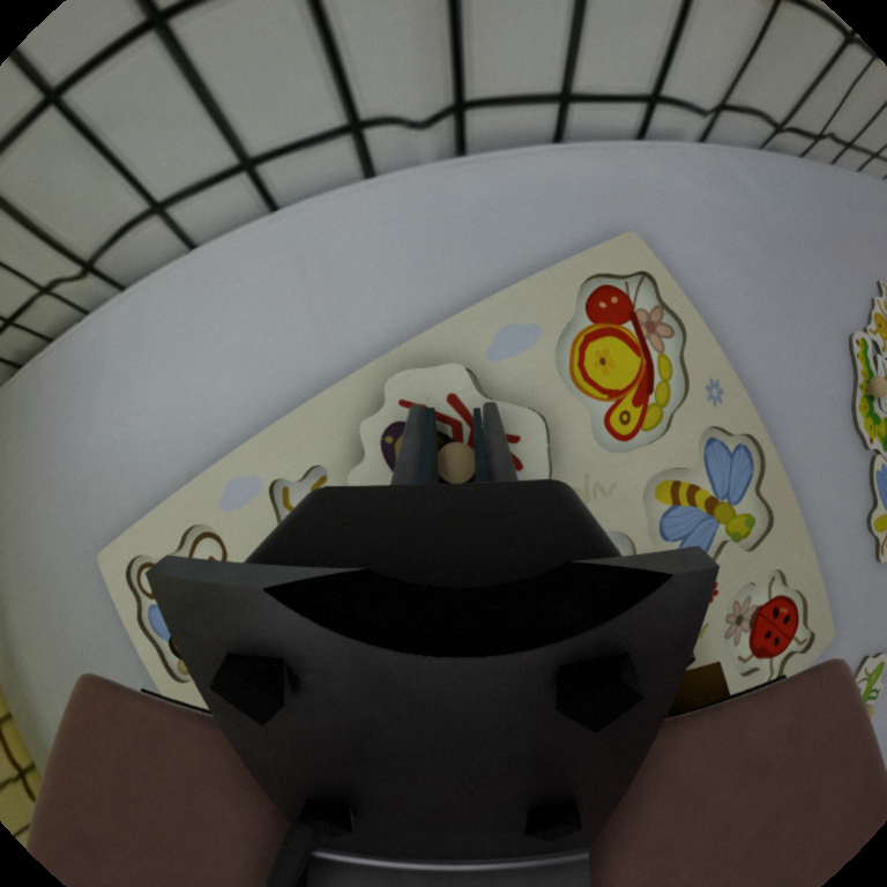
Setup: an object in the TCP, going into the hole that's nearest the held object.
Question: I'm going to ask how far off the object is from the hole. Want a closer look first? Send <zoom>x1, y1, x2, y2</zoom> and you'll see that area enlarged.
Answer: <zoom>240, 260, 650, 670</zoom>
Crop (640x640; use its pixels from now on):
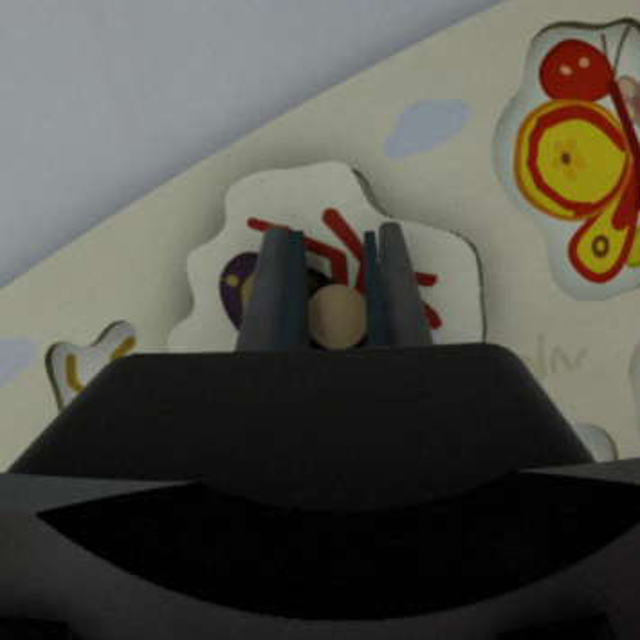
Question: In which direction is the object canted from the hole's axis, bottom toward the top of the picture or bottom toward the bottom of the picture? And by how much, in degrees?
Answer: up, 1 degree
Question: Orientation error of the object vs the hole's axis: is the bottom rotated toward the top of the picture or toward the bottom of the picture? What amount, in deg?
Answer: up, 1 degree
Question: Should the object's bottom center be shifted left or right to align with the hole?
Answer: right
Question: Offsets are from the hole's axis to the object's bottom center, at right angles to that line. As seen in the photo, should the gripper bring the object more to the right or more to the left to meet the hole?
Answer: It should bring it more to the right.
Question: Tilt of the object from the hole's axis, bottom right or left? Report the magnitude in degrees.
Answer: left, 1 degree
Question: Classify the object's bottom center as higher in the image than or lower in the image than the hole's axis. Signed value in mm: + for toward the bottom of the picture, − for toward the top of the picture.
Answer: 1.9
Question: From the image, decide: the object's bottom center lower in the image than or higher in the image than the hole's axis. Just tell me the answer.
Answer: lower
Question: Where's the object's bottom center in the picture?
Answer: x=325, y=315
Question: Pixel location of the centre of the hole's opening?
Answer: x=342, y=308
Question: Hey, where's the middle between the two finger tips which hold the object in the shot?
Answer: x=335, y=275
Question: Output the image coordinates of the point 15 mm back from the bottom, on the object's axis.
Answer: x=323, y=312
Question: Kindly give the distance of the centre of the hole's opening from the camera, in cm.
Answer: 13.8 cm
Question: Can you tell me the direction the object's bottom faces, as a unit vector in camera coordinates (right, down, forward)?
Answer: [0.05, 0.09, 1.00]
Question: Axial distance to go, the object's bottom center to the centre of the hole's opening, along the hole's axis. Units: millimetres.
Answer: Unclear when looking along the axis: probably 0 to 11 mm. A side view would settle it.
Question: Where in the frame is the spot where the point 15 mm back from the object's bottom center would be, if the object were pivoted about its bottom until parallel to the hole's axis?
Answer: x=321, y=310
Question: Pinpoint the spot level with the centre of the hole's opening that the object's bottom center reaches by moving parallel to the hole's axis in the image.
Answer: x=327, y=317
